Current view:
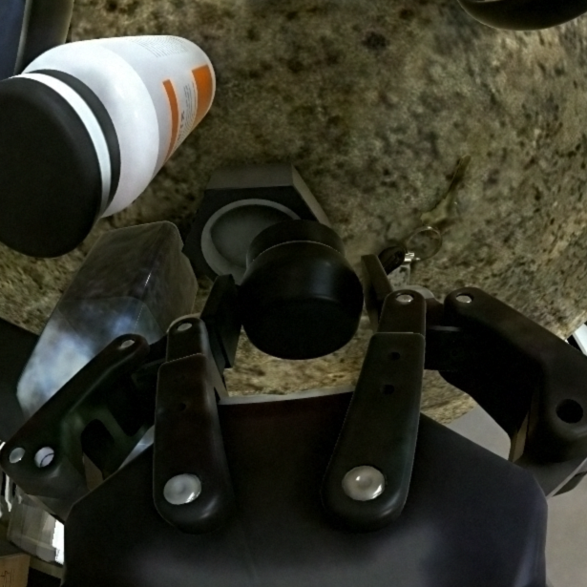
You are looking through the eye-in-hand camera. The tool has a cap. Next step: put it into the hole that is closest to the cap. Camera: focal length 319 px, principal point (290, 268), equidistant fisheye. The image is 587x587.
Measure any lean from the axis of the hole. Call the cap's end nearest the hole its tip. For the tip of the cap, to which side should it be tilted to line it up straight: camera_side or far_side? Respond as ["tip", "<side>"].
["tip", "far_side"]

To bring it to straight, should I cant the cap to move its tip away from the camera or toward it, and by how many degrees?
Tip away from the camera, 4°

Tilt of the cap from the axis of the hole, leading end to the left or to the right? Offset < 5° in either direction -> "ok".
ok

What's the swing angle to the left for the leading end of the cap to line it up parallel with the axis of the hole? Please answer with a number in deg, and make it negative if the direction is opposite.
-1

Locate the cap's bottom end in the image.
(296, 259)

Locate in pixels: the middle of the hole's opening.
(255, 248)

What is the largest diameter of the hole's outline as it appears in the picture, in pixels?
99

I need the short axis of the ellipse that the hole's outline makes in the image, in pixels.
79

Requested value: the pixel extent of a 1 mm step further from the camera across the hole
1.6

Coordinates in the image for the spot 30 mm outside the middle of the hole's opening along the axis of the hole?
(252, 290)

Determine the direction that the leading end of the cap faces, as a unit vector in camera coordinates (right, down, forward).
[-0.05, -0.69, 0.72]

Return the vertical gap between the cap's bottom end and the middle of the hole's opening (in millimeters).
8.4

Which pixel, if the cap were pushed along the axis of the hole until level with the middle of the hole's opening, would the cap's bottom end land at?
(295, 249)
